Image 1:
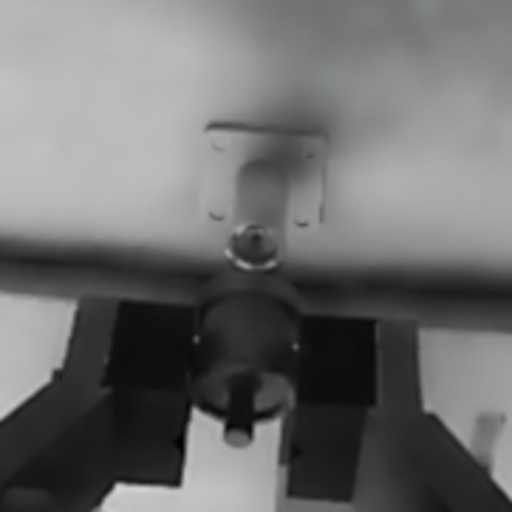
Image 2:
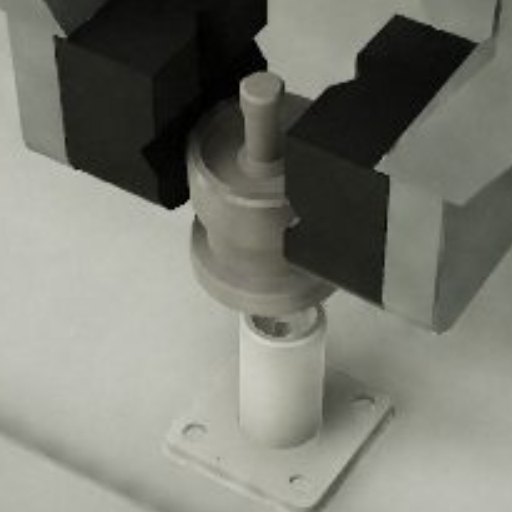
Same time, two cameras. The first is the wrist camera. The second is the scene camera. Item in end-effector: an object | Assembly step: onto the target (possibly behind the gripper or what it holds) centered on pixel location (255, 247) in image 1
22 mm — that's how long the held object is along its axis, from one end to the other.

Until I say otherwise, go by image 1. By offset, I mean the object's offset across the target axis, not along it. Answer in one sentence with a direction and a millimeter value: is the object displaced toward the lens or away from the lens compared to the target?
It is displaced 2.3 mm away from the lens.

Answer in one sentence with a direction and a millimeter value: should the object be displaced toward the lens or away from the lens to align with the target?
It should be displaced 2.3 mm toward the lens.

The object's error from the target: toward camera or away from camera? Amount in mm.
Away from camera, 2.3 mm.

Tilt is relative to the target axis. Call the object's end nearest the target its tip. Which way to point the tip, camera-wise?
Away from the camera.

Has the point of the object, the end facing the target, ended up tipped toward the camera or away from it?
Toward the camera
